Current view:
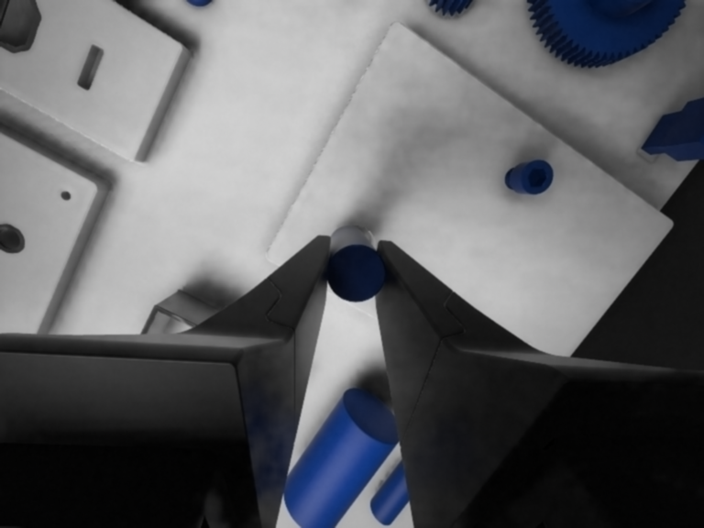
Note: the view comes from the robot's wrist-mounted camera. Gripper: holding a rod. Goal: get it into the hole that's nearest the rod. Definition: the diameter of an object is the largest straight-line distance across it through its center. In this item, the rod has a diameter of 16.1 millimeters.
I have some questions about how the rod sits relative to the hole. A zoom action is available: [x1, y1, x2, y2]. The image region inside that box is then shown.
[270, 190, 380, 300]
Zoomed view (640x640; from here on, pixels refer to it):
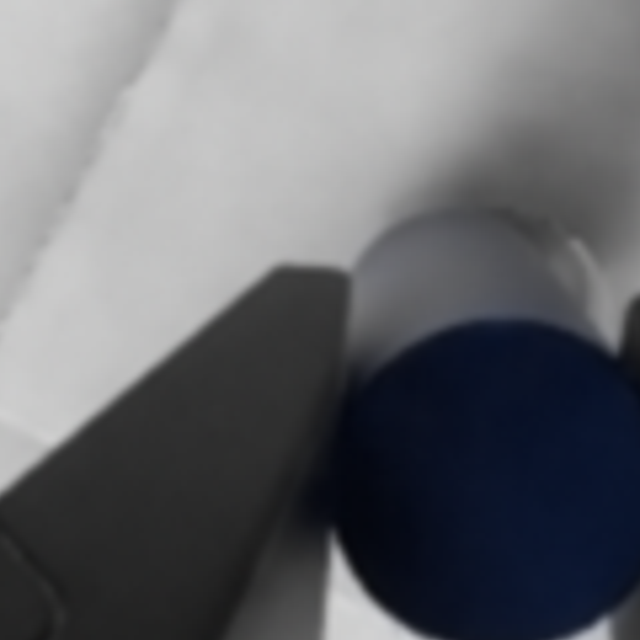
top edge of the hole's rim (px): (496, 210)
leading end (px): (450, 320)
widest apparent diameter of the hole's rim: 228 px
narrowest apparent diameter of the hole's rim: 222 px
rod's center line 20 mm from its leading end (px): (466, 372)
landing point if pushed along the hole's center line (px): (448, 314)
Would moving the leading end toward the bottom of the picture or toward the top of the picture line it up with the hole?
down
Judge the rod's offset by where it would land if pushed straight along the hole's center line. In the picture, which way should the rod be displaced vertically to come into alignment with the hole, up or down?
Down
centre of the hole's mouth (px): (496, 325)
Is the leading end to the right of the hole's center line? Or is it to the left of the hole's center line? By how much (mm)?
left, 4 mm
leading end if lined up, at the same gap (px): (498, 331)
